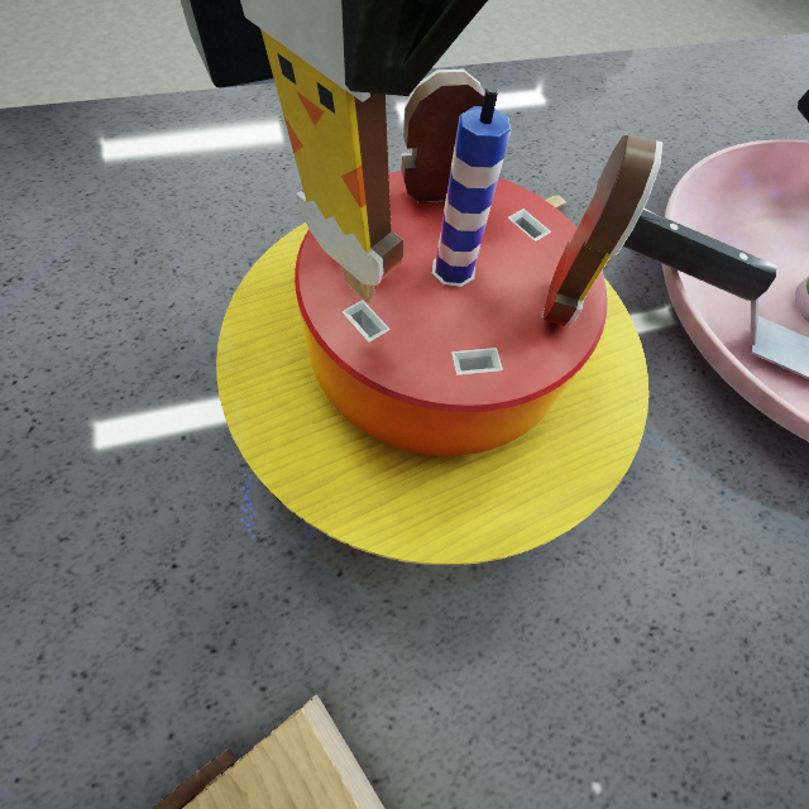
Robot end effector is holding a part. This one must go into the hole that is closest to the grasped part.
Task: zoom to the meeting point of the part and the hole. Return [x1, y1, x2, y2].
[280, 190, 490, 400]
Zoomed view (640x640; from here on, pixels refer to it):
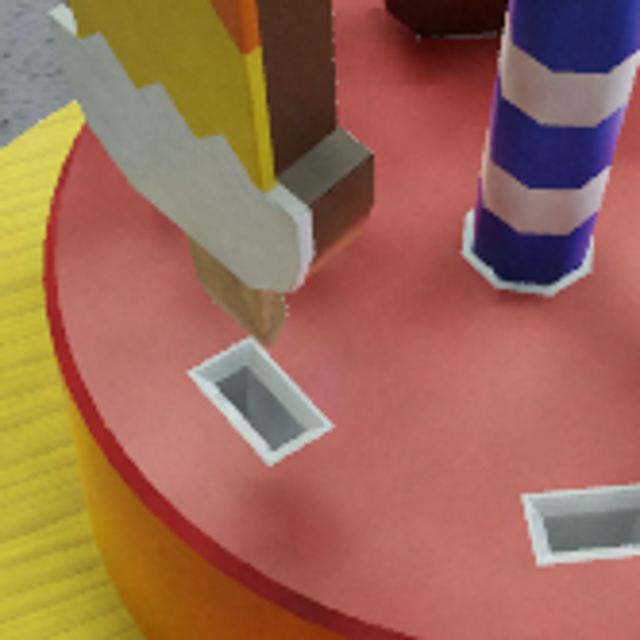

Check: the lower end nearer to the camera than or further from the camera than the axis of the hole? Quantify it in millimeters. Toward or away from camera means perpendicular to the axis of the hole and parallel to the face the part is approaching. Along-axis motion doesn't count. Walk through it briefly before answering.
Lower end at (245,321), hole at (260,399)
Gap along the axis ≈ 15.0 mm
Pushed straight in, it lands at (247,420)
Its miss has a component of 20.8 px nearer to the camera
Scale that way ≈ 8.16 px/mm
Offset = 20.8 / 8.16 = 2.5 mm
Answer: Nearer, 2.5 mm

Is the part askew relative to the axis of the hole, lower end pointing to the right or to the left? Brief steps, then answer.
Lower end at (245,321)
30 mm back along its center line: (207,82)
If it were straight, that would be at (238,47)
The difference has a component of 31.7 px to the left
At about 14.09 px/mm, that's 31.7 / 14.09 = 2.2 mm
Its top leans asin(2.2 / 30) = 4° that way, so its lower end points to the right
Answer: Right

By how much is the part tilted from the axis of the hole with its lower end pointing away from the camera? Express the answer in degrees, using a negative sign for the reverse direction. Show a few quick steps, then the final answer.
If it were straight, the part would be seen about 40° from end-on
It's seen about 34° from end-on
Its top leans 40 - 34 = 6° nearer to the camera, so its lower end points further from the camera
Answer: 6

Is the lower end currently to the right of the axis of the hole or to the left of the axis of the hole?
Left
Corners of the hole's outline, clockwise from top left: (201,374), (248,347), (319,424), (271,453)
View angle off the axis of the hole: 37°
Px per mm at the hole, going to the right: 10.0
